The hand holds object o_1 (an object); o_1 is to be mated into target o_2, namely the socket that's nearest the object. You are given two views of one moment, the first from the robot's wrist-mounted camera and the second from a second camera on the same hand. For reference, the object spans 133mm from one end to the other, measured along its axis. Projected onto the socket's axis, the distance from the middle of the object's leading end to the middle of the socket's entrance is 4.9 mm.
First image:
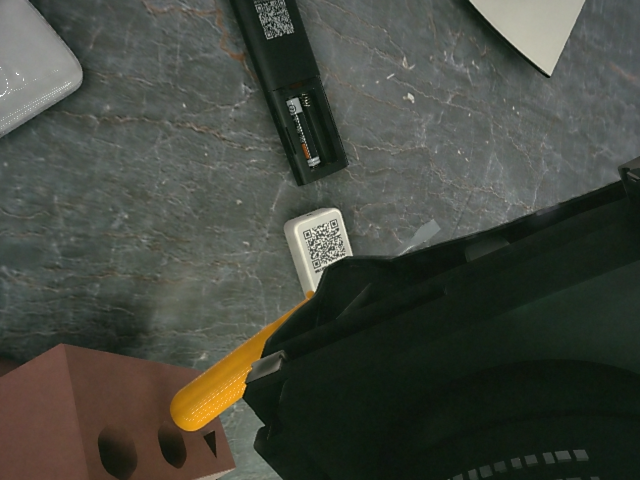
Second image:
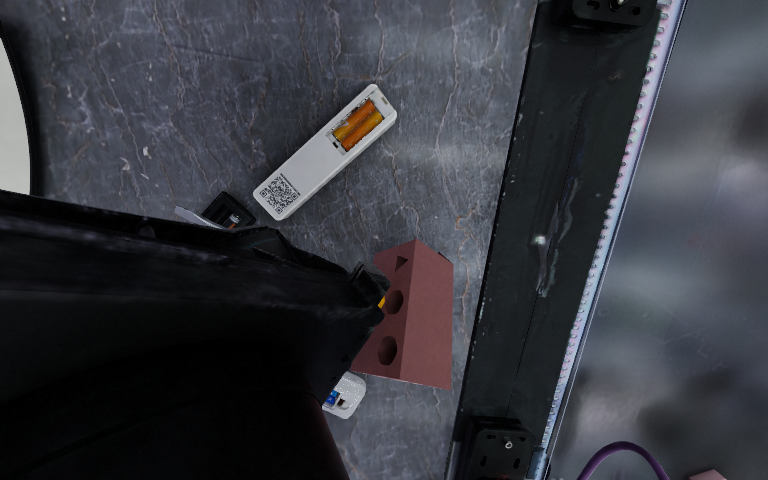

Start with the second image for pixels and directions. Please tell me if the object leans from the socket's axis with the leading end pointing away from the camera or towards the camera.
towards
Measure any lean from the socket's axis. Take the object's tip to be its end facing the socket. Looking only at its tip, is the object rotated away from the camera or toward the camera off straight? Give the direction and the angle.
Toward the camera, 11°
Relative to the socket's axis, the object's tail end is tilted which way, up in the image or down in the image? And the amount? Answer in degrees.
1° up
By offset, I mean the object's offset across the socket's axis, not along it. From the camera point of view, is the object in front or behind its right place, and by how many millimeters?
Behind, 6.4 mm
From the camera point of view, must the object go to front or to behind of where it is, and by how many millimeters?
To front, 6.4 mm
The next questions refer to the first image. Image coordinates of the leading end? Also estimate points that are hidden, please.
[175, 419]
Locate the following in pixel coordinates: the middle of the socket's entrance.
[172, 444]
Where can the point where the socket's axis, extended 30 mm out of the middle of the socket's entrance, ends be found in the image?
[239, 407]
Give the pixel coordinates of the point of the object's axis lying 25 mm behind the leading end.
[229, 379]
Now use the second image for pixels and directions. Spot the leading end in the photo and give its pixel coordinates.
[381, 303]
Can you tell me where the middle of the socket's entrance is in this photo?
[394, 302]
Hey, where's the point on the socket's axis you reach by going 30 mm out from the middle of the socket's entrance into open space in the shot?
[361, 287]
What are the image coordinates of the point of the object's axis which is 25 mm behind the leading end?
[352, 289]
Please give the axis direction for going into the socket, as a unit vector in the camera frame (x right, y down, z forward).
[0.72, 0.45, 0.52]
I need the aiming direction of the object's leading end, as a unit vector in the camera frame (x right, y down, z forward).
[0.81, 0.47, 0.36]
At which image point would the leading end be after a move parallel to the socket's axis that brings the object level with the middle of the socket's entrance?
[386, 305]
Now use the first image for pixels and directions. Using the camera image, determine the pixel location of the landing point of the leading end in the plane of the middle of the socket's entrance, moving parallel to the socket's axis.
[165, 425]
